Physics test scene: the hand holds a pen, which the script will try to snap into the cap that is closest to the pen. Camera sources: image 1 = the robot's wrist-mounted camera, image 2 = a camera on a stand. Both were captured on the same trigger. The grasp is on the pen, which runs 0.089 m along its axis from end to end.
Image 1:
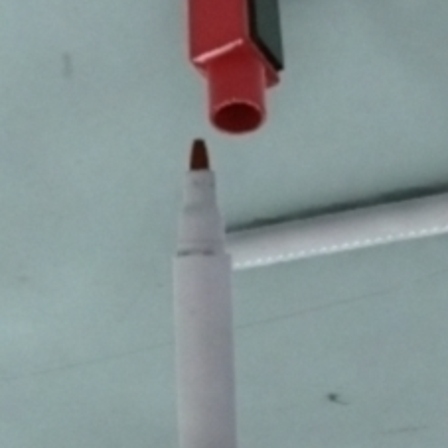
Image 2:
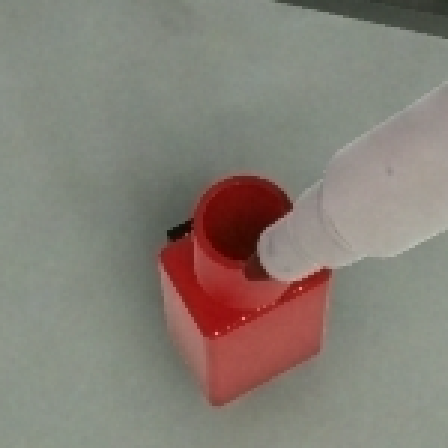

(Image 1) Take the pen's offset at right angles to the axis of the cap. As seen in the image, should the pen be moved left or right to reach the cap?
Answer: Right

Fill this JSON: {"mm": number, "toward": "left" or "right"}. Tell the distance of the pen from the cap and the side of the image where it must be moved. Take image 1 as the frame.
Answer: {"mm": 6, "toward": "right"}

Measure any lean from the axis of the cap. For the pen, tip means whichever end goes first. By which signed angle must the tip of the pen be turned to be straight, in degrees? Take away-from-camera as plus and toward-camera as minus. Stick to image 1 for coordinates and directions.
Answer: +30°
